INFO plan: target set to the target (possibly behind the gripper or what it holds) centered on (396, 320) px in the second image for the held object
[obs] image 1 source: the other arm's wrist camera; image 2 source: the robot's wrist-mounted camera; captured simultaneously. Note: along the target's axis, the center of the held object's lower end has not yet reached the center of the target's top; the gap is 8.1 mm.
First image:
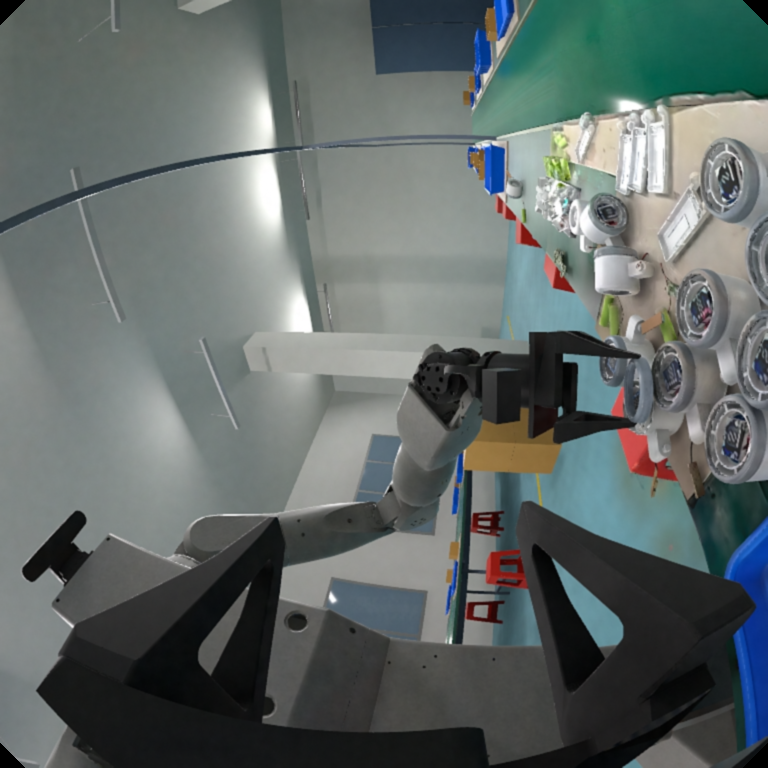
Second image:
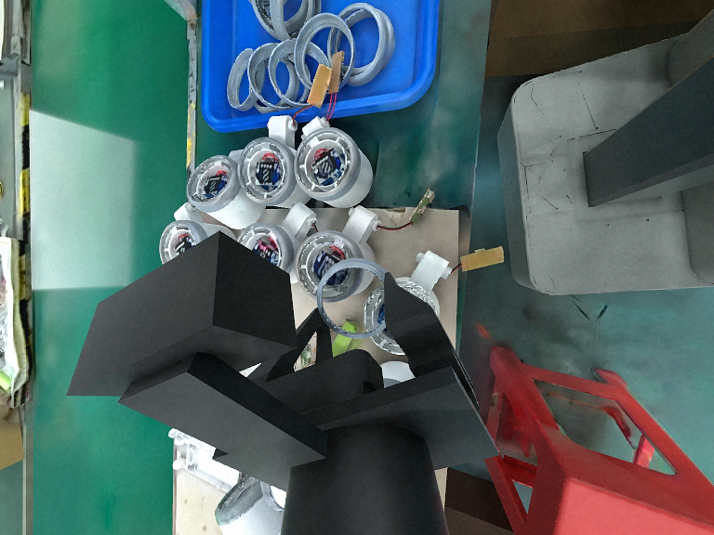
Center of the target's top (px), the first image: (633, 405)
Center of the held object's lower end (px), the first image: (642, 390)
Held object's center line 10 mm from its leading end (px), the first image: (632, 390)
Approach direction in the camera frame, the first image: [0.98, 0.06, -0.18]
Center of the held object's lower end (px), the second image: (357, 297)
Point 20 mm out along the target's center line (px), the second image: (391, 326)
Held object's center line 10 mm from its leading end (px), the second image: (354, 301)
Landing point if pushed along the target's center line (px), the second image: (360, 295)
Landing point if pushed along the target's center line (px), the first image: (649, 390)
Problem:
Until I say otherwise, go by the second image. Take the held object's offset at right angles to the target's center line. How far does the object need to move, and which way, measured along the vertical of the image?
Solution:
17 mm toward the bottom
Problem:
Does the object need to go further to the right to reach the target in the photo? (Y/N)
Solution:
Y
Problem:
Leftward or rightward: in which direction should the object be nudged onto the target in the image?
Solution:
Rightward
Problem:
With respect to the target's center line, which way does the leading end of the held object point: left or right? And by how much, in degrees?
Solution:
Left, 9°
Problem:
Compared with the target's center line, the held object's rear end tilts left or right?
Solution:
Right
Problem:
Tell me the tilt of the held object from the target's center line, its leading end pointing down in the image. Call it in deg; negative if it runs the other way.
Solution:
-7
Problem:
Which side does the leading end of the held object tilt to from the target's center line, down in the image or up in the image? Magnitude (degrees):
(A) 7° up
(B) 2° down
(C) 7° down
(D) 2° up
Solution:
A
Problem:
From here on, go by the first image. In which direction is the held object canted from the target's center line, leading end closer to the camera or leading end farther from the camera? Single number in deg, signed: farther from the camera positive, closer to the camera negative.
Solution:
-11
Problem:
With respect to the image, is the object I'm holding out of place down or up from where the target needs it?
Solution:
up
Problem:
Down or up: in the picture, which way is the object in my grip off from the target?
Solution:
up
